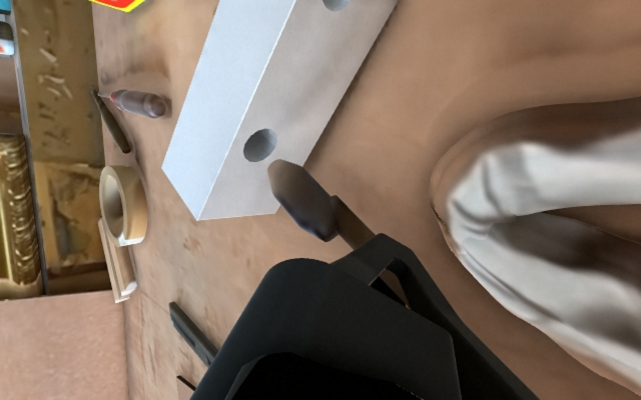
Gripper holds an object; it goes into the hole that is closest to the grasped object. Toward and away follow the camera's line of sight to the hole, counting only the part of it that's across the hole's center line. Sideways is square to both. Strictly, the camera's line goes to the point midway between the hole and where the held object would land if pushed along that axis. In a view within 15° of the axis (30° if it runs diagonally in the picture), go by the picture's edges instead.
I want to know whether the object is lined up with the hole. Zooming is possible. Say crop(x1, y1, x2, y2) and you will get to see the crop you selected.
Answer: crop(190, 70, 400, 280)
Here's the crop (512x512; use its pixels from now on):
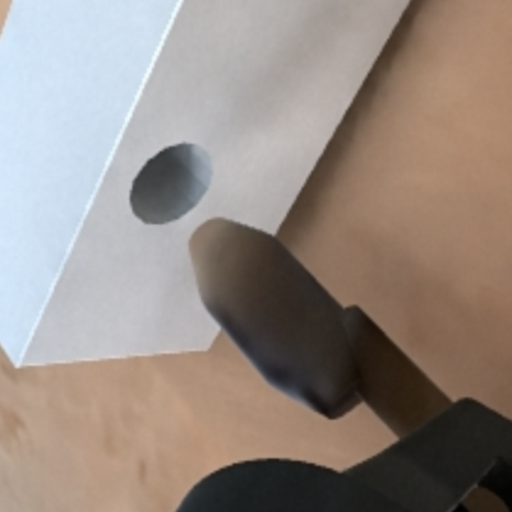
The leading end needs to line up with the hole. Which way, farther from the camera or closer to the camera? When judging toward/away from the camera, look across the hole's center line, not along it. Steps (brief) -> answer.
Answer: Leading end at (208, 236), hole at (172, 185)
Gap along the axis ≈ 17.4 mm
Pushed straight in, it lands at (157, 183)
Its miss has a component of 11.1 px closer to the camera
Scale that way ≈ 3.54 px/mm
Offset = 11.1 / 3.54 = 3.1 mm
Final answer: Farther
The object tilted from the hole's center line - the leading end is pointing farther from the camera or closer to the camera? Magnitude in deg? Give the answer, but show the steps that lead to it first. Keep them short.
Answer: If it were straight, the object would be seen about 53° from end-on
It's seen about 55° from end-on
Its tail end leans 55 - 53 = 2° farther from the camera, so its leading end points closer to the camera
Final answer: Closer, 2°
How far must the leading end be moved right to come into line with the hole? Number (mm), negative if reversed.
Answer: +1.9
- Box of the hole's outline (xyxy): [129, 143, 212, 224]
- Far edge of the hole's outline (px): (194, 207)
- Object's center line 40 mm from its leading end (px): (350, 389)
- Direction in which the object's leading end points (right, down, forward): [-0.63, -0.66, 0.42]
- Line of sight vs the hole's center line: 49°
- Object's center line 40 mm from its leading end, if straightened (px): (349, 384)
